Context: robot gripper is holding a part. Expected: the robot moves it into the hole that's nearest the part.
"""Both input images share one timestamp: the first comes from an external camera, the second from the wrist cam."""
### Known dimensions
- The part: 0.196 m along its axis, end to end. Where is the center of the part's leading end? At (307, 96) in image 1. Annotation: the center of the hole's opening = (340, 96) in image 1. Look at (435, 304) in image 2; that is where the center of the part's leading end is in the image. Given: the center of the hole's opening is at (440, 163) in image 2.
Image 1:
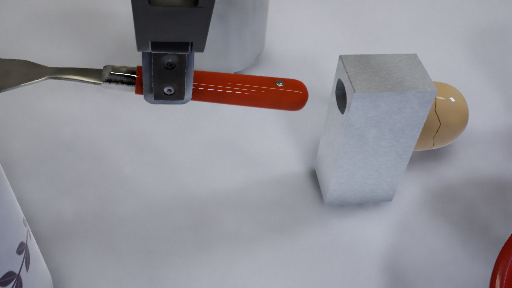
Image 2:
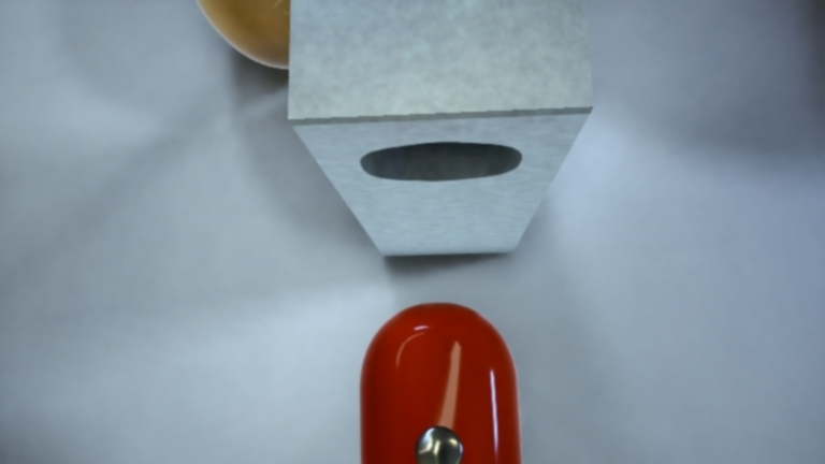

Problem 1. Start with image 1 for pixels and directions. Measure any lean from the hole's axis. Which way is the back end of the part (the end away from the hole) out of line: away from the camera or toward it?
Toward it

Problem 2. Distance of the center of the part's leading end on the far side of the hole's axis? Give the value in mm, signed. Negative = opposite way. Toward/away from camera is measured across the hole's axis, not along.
1

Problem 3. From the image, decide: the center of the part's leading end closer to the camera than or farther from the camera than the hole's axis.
Farther

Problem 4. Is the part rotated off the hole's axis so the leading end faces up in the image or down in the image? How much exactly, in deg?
Down, 6°

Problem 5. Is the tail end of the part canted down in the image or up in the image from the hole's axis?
Up

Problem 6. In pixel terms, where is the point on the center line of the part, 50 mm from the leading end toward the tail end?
(211, 87)

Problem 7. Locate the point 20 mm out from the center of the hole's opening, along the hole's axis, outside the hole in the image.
(303, 97)

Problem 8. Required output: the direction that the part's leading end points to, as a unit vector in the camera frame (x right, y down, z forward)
[0.97, 0.06, 0.25]

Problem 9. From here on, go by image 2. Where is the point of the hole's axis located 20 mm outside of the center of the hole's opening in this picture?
(445, 326)

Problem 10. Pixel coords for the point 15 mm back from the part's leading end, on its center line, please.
(440, 436)

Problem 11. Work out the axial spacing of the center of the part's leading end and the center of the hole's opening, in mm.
17 mm

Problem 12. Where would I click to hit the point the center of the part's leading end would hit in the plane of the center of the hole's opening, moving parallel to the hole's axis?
(432, 164)

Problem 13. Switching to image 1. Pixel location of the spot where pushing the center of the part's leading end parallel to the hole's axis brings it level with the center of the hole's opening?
(340, 95)

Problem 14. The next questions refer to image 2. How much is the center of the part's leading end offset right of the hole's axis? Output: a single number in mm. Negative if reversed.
-1

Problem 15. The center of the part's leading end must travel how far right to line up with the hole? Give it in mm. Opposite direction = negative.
1
